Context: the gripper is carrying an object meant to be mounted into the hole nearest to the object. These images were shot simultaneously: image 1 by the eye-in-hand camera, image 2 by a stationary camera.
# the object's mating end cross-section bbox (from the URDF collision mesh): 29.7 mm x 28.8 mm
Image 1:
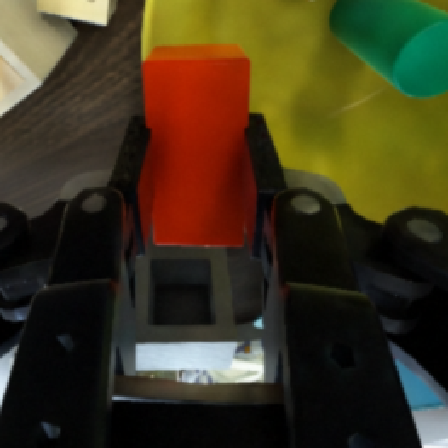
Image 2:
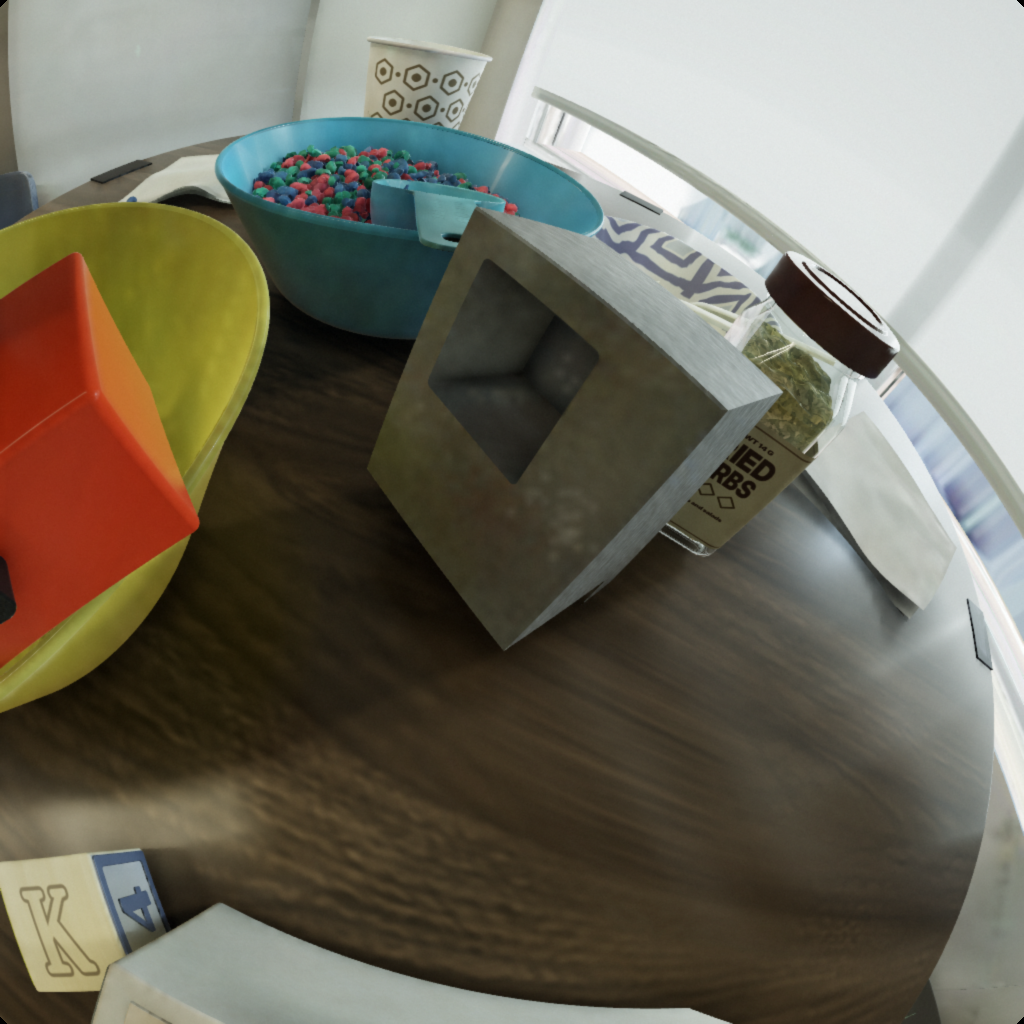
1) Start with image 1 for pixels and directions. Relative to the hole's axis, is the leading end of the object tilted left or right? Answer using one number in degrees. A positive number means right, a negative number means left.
0

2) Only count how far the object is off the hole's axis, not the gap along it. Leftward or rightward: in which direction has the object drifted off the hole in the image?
Rightward

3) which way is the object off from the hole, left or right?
right

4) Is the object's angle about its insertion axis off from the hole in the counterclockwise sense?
No.

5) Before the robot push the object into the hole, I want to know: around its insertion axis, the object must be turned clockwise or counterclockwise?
Counterclockwise

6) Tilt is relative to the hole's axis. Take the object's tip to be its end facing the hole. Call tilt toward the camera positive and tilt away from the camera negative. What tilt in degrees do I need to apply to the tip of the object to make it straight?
-23°

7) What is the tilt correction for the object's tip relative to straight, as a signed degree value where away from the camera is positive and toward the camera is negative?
+23°

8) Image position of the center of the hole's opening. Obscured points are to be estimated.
(180, 289)

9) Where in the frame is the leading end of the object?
(198, 220)

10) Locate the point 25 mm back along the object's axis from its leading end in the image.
(197, 157)

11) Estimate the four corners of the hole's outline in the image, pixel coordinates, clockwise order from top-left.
(149, 259), (210, 257), (216, 324), (147, 326)

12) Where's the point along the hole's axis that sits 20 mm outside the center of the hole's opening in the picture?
(179, 270)

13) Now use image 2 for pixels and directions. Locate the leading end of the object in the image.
(132, 389)

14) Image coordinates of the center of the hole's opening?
(499, 370)

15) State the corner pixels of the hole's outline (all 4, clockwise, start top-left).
(485, 256), (602, 354), (514, 486), (425, 385)

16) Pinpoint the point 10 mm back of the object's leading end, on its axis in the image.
(69, 429)

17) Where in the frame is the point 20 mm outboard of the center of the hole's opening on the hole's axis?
(412, 380)

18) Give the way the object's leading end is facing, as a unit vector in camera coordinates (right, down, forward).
[0.78, -0.49, 0.40]

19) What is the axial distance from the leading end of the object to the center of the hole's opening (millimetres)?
60

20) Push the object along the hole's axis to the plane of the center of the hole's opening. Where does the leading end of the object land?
(475, 345)

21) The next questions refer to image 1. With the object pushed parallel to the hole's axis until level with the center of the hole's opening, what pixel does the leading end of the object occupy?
(196, 289)

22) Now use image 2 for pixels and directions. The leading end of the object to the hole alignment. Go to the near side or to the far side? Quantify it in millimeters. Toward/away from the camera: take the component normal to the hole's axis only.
6 mm to the near side
